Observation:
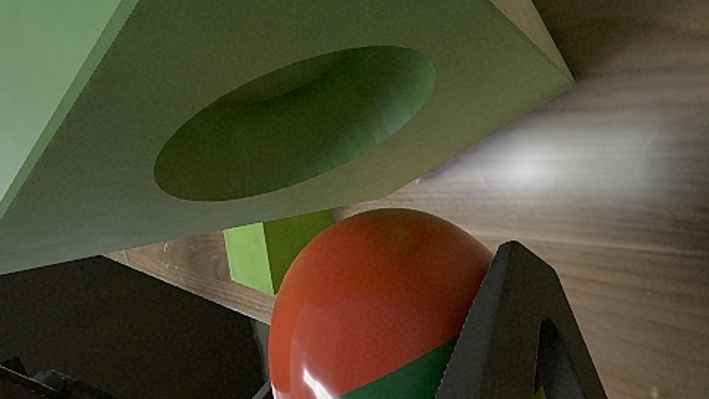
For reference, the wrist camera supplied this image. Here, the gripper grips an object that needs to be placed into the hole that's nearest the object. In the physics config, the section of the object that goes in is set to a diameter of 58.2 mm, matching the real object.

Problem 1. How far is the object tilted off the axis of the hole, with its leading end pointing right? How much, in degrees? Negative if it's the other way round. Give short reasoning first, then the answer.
Leading end at (343, 220)
30 mm back along its center line: (399, 338)
If it were straight, that would be at (398, 339)
The difference has a component of 2.1 px right
At about 4.41 px/mm, that's 2.1 / 4.41 = 0.5 mm
Its rear end leans asin(0.5 / 30) = 1° that way, so its leading end points left
=> -1

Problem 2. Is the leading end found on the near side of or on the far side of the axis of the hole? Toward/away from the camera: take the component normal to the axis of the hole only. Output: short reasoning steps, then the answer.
Leading end at (343, 220), hole at (308, 138)
Gap along the axis ≈ 19.0 mm
Pushed straight in, it lands at (310, 149)
Its miss has a component of 10.3 px to the far side
Scale that way ≈ 1.49 px/mm
Offset = 10.3 / 1.49 = 6.9 mm
=> Far side
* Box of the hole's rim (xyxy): [153, 46, 435, 201]
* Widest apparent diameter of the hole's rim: 301 px
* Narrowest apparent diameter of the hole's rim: 114 px
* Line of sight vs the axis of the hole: 70°
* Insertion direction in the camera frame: [-0.43, -0.90, 0.09]
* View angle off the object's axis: 82°
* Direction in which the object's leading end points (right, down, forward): [-0.44, -0.89, 0.09]
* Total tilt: 1°
